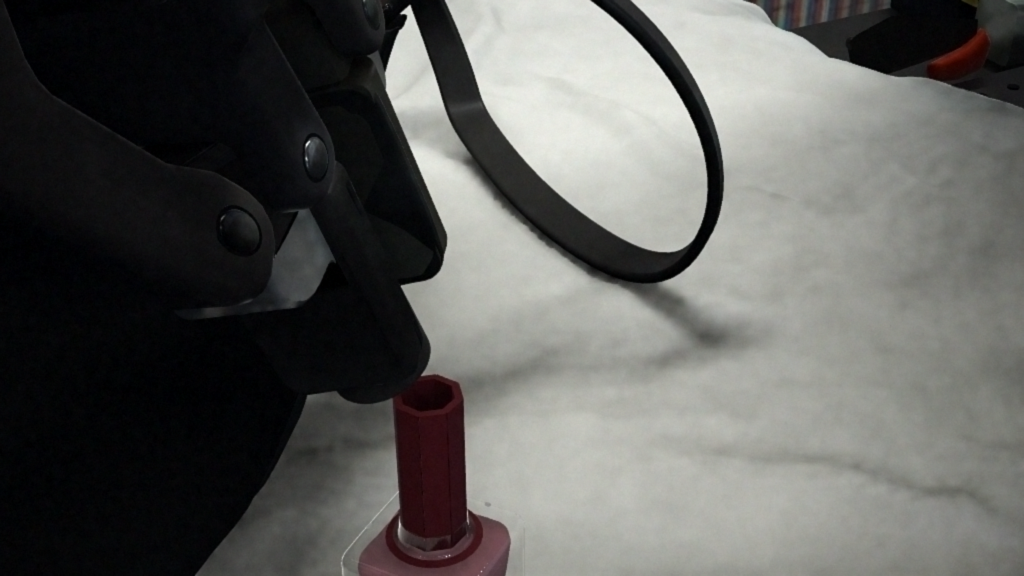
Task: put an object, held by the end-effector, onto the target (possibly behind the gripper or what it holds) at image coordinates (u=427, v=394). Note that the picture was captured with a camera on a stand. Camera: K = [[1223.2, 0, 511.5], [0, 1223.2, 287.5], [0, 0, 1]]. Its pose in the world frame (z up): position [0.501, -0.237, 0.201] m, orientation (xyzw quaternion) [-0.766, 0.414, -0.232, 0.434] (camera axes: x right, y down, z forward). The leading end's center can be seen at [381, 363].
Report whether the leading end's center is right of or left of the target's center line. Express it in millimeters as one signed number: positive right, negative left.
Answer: -7.3
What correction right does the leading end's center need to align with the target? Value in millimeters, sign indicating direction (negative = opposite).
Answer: 7.3
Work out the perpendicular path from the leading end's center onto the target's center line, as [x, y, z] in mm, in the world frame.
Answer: [12.8, 1.1, 0.0]
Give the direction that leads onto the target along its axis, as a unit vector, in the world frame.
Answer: [0.00, 0.00, -1.00]
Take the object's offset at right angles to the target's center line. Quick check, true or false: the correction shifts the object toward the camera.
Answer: False
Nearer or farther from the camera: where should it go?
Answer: farther
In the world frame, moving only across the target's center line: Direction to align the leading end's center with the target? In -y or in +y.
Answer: +y
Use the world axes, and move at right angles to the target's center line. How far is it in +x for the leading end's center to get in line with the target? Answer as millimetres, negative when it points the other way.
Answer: 12.8
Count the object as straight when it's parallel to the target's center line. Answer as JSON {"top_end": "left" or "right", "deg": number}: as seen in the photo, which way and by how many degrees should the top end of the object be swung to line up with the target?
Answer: {"top_end": "right", "deg": 18}
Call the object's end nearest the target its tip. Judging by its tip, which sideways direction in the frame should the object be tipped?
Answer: Left
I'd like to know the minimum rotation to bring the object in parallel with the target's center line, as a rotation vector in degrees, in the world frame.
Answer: [7, 20, 0]
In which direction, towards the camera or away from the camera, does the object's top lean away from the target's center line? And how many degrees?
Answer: towards, 11°
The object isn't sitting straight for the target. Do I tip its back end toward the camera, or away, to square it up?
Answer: Away
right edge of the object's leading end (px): [431, 349]
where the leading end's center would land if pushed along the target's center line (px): [387, 435]
